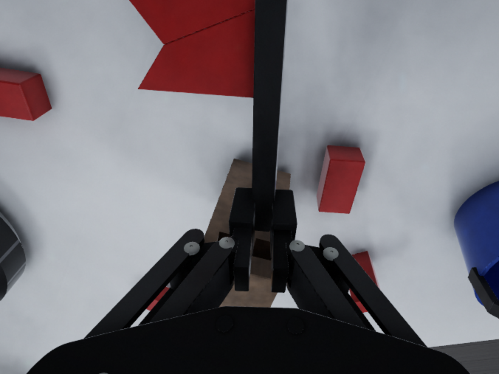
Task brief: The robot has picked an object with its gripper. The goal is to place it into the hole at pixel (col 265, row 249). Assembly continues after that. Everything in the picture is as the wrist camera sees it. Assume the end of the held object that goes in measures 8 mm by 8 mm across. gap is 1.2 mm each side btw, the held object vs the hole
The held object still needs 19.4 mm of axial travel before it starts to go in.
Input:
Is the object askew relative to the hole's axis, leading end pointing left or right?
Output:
right

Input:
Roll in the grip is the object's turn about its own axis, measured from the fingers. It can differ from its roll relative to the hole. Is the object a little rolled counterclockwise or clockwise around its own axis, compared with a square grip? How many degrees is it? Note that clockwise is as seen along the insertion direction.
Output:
5 degrees clockwise

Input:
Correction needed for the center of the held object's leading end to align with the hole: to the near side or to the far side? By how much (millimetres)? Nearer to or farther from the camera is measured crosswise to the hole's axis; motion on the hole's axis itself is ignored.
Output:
6.7 mm to the far side

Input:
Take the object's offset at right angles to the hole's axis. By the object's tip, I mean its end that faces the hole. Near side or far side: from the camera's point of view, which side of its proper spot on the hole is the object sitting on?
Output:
Near side

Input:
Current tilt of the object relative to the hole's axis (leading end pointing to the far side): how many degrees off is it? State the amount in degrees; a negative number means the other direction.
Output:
-4

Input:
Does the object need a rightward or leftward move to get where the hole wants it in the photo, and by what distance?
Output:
Rightward, 4.3 mm

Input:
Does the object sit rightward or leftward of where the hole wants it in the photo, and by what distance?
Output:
Leftward, 4.3 mm

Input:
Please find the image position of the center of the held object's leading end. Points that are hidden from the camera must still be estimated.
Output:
[262, 226]

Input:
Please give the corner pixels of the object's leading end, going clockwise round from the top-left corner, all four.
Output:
[255, 221], [271, 222], [270, 233], [253, 231]

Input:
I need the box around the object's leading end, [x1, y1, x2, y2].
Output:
[253, 221, 271, 233]

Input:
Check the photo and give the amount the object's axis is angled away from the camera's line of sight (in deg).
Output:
51

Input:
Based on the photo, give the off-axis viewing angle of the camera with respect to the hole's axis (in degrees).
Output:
41

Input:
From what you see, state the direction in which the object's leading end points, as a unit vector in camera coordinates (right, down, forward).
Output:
[-0.05, 0.86, 0.51]

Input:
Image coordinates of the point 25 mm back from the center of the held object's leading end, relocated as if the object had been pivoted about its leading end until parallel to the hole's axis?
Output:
[279, 177]

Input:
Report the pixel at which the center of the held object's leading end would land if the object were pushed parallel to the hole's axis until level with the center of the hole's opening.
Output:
[252, 257]

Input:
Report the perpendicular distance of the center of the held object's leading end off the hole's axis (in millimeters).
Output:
7.9
